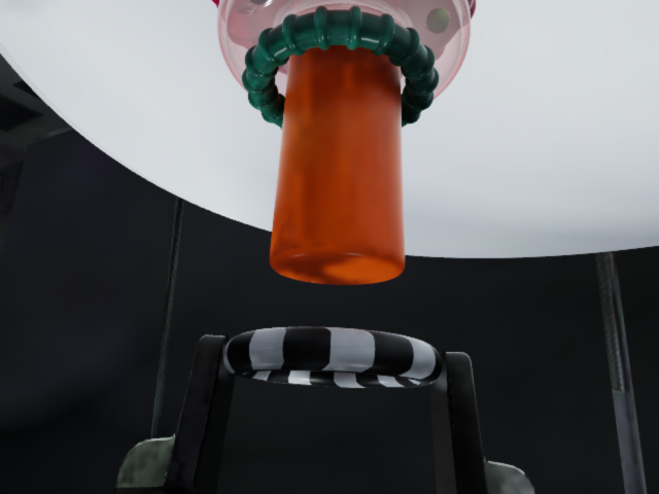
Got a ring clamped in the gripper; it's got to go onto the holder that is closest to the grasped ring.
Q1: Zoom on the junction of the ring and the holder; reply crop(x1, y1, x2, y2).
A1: crop(210, 180, 510, 480)
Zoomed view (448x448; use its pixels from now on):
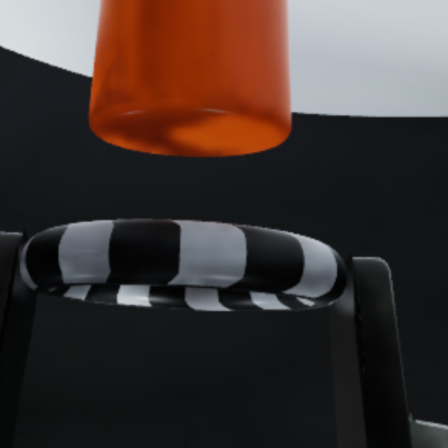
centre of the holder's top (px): (189, 141)
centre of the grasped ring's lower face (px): (185, 244)
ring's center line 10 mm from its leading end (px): (182, 298)
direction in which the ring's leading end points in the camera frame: [0.06, -0.93, 0.35]
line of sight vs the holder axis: 77°
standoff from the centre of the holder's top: 20.4 mm
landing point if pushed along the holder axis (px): (189, 140)
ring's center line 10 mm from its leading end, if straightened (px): (183, 298)
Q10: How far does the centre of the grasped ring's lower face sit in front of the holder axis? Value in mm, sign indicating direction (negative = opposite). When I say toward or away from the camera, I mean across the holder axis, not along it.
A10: 0.2
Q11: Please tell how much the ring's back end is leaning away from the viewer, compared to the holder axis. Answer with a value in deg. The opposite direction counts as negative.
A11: -5
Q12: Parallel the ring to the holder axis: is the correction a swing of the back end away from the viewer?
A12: yes
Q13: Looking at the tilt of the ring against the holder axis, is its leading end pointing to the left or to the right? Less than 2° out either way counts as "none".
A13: none
